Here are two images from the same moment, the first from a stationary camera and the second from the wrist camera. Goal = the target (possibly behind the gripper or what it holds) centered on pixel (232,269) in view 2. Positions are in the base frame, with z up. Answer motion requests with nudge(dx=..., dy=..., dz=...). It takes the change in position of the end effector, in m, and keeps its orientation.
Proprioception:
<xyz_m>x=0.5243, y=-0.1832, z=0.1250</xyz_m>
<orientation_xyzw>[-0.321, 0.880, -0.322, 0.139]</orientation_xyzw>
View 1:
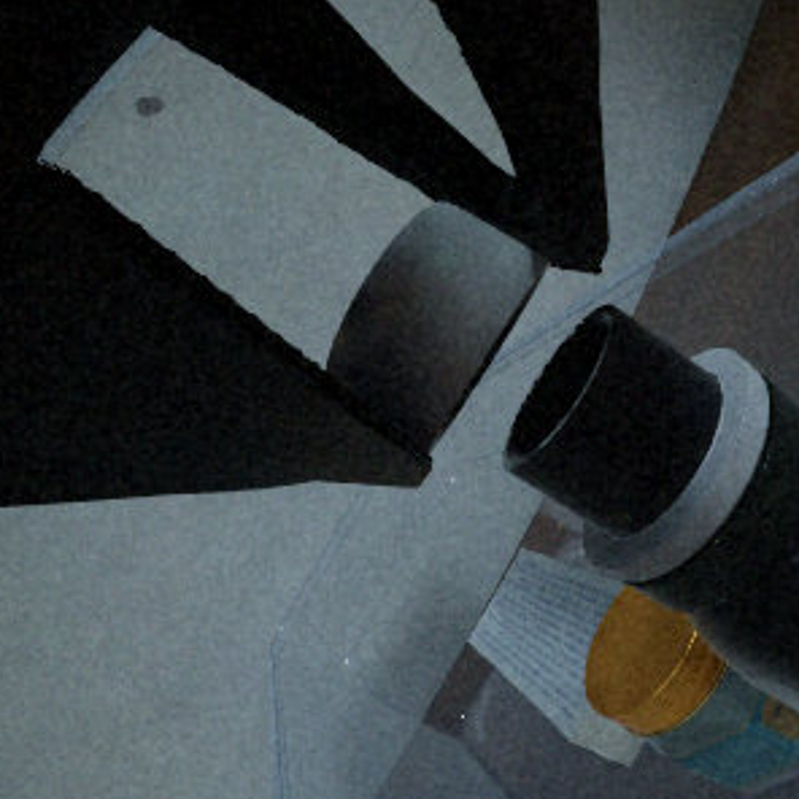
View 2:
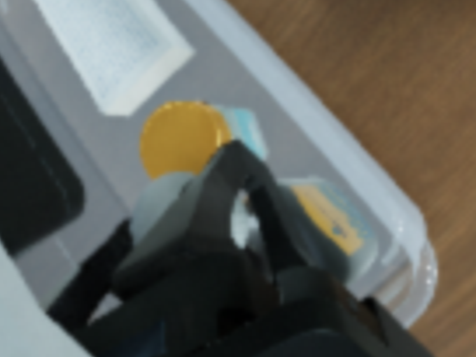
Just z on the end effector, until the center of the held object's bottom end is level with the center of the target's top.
nudge(dx=0.0000, dy=0.0000, dz=-0.0058)
